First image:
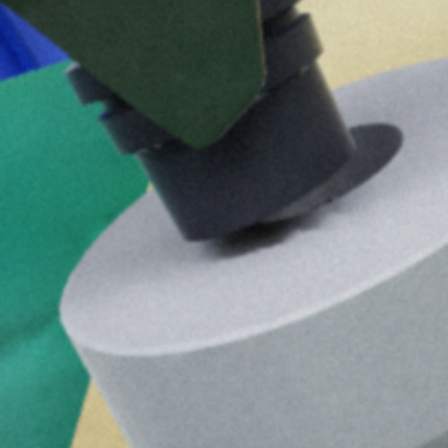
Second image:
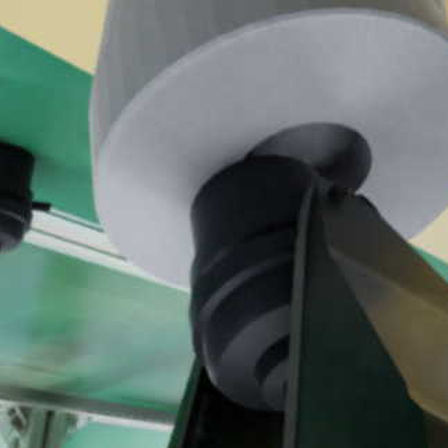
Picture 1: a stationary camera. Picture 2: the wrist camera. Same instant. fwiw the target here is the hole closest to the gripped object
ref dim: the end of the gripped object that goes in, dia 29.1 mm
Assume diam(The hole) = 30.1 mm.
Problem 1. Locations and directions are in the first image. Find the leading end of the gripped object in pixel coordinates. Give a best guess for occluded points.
(269, 187)
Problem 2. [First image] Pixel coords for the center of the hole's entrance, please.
(316, 169)
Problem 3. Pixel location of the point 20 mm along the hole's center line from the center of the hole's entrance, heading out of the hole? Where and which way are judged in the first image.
(266, 58)
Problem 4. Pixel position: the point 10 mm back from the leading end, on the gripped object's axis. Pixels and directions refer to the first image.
(239, 128)
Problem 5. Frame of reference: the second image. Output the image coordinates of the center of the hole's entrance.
(303, 174)
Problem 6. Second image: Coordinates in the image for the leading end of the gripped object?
(258, 208)
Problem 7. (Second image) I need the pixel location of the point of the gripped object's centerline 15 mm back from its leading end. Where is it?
(275, 263)
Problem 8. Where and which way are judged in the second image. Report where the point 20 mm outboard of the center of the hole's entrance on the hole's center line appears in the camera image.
(330, 252)
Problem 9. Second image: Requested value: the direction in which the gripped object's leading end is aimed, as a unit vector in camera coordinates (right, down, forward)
[-0.27, -0.52, 0.81]
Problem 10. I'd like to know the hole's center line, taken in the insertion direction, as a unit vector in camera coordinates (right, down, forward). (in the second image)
[-0.26, -0.61, 0.75]
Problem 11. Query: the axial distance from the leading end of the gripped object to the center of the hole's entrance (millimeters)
3.5
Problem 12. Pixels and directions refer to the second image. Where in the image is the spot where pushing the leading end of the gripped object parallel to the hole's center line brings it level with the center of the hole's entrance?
(255, 195)
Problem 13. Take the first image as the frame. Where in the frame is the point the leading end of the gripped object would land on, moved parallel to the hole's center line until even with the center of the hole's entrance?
(279, 207)
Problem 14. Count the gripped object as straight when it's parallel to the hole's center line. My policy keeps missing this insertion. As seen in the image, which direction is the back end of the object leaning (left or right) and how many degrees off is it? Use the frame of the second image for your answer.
Right, 2 degrees
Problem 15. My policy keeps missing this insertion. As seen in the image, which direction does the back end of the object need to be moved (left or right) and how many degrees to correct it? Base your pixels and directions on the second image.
Left, 2 degrees
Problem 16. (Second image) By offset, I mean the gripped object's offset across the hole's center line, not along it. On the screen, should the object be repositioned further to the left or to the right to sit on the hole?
It should be repositioned further to the right.
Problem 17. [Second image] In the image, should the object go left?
No
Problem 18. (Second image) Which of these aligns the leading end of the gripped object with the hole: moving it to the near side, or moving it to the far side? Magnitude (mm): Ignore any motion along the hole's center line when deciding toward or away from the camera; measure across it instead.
1.7 mm to the near side
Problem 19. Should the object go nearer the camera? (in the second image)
Yes
